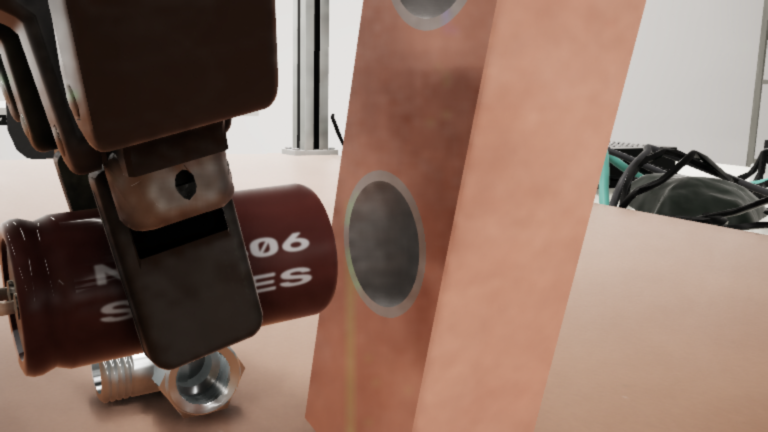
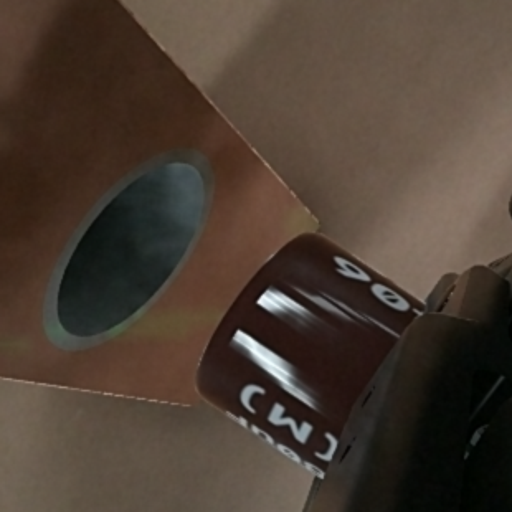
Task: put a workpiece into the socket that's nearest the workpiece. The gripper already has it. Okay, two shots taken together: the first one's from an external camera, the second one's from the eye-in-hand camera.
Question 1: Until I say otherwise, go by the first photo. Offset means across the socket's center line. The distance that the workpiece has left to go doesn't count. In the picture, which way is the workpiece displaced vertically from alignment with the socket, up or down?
Up

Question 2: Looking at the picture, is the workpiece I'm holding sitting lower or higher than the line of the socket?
higher

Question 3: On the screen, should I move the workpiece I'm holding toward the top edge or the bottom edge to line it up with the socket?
bottom

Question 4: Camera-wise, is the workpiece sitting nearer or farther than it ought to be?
nearer

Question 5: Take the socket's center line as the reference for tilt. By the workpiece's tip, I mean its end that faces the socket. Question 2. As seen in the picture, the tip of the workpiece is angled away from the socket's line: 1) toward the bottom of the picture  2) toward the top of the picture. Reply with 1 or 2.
2

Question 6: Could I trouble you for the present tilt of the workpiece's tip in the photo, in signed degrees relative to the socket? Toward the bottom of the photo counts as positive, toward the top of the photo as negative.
-4°

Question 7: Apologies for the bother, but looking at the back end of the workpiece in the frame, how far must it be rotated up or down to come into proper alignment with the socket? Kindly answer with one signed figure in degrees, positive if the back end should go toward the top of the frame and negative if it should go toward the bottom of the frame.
+4°

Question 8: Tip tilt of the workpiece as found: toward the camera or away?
As found, the tip is tilted 3° toward the camera.

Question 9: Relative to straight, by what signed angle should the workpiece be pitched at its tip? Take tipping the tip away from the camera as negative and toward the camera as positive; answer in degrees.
-3°
